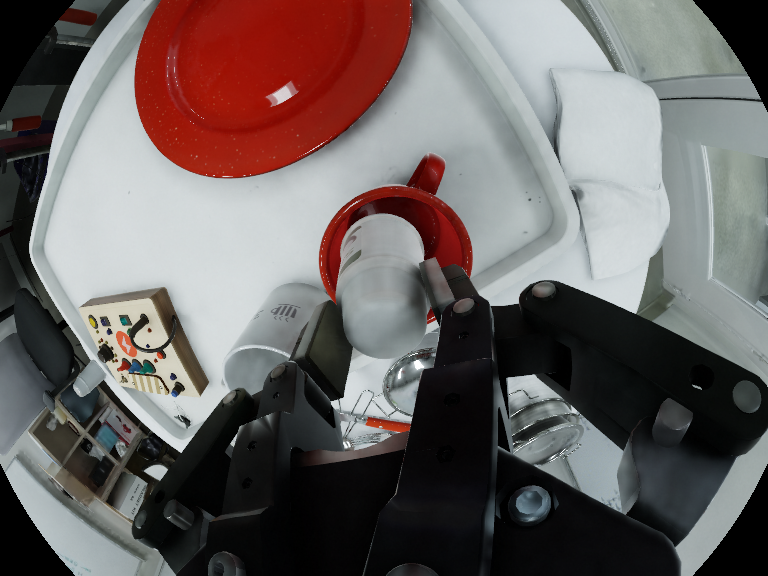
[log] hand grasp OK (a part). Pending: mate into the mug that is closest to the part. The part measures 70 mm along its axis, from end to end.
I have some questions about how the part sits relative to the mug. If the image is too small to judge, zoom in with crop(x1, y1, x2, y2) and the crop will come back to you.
crop(210, 110, 530, 430)
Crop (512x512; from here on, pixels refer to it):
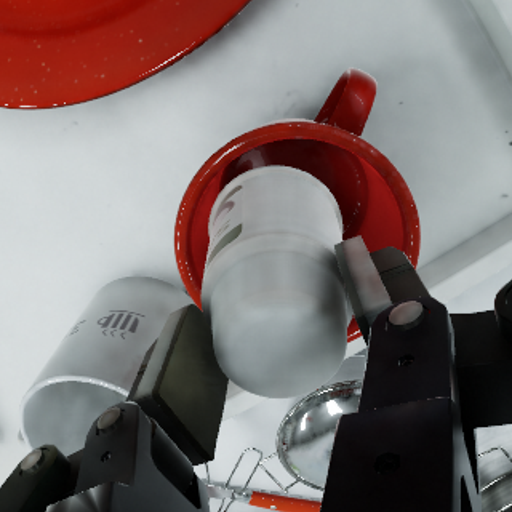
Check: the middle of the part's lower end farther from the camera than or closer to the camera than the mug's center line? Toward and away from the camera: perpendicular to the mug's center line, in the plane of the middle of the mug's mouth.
Closer
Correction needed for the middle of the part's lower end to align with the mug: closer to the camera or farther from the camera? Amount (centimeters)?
Farther, 1.0 cm
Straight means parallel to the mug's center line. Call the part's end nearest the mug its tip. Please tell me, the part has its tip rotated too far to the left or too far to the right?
Too far to the left.
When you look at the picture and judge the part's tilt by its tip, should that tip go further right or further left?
The tip should go further right.
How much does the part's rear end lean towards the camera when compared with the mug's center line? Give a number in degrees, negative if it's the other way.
-5
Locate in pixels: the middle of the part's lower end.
x=275, y=228
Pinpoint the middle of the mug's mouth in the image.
x=298, y=250
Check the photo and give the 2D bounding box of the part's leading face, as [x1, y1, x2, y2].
[209, 164, 341, 285]
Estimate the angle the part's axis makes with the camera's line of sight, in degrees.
23°
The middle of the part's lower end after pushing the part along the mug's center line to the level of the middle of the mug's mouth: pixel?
x=276, y=223
